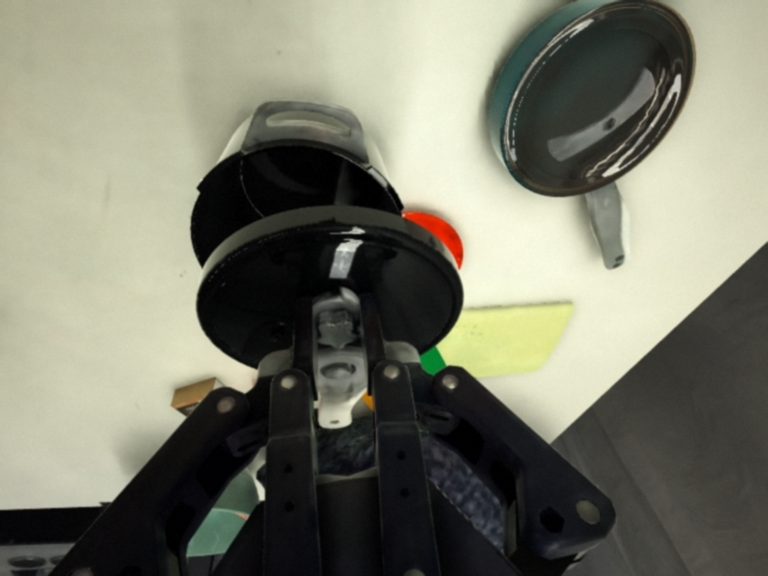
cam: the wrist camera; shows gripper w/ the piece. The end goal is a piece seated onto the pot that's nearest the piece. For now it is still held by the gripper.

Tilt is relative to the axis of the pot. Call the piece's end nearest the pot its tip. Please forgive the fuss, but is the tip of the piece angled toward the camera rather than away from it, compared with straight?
Yes

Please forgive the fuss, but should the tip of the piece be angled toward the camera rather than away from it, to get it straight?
No

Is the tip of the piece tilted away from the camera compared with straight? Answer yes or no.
no

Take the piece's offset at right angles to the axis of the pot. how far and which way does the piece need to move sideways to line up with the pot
16.7 mm left

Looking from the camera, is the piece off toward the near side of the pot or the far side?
Far side

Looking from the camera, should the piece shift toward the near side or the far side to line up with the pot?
Near side

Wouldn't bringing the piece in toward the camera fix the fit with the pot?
Yes
